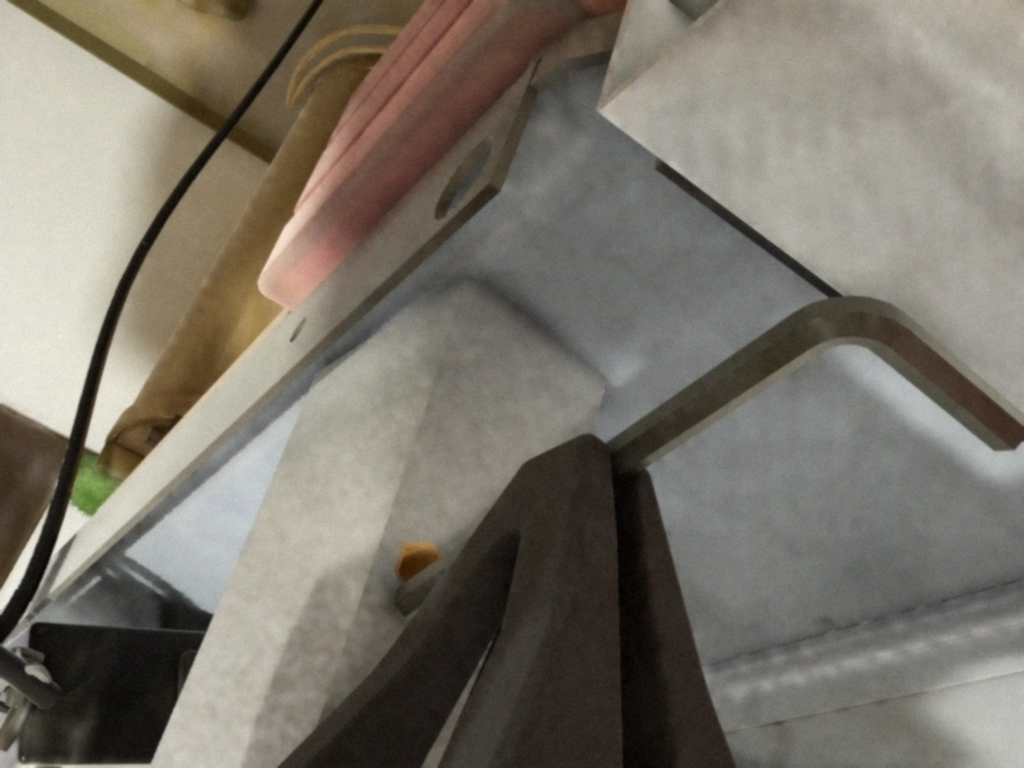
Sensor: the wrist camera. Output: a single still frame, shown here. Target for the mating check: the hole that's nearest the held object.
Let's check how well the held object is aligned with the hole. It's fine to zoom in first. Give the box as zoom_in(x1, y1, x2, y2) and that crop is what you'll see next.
zoom_in(290, 530, 500, 740)
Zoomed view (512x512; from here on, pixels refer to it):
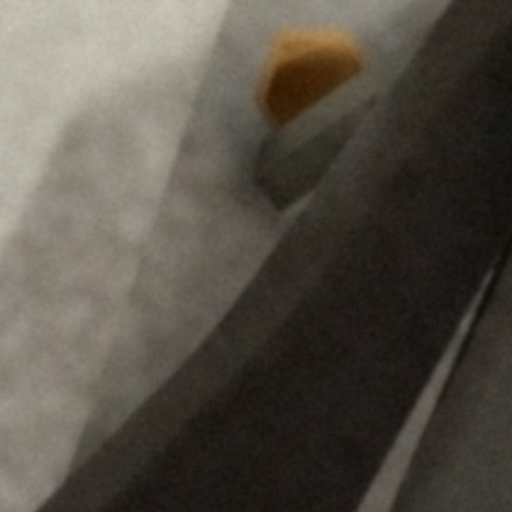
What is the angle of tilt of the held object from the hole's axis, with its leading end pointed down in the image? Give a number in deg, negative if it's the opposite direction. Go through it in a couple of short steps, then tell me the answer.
Leading end at (286, 176)
10 mm back along its center line: (386, 111)
If it were straight, that would be at (384, 141)
The difference has a component of 27.3 px up in the image
At about 17.14 px/mm, that's 27.3 / 17.14 = 1.6 mm
Its back end leans asin(1.6 / 10) = 9° that way, so its leading end points down in the image
=> 9
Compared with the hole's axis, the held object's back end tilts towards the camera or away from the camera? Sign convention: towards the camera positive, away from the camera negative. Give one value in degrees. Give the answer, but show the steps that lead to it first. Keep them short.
Leading end at (286, 176)
10 mm back along its center line: (386, 111)
If it were straight, that would be at (384, 141)
The difference has a component of 13.2 px away from the camera
At about 13.18 px/mm, that's 13.2 / 13.18 = 1.0 mm
Its back end leans asin(1.0 / 10) = 6° that way, so its leading end points towards the camera
=> -6
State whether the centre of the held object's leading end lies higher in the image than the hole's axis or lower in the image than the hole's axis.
Lower
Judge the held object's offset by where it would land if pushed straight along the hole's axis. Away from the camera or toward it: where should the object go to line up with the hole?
Away from it
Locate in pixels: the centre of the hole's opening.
(325, 101)
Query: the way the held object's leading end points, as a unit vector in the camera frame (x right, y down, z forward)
[-0.64, 0.50, 0.58]
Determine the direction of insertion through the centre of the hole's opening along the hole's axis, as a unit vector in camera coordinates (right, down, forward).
[-0.64, 0.34, 0.69]
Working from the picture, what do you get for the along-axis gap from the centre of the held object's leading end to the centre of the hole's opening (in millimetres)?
0.6 mm
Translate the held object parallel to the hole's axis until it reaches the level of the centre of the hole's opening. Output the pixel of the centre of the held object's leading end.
(280, 178)
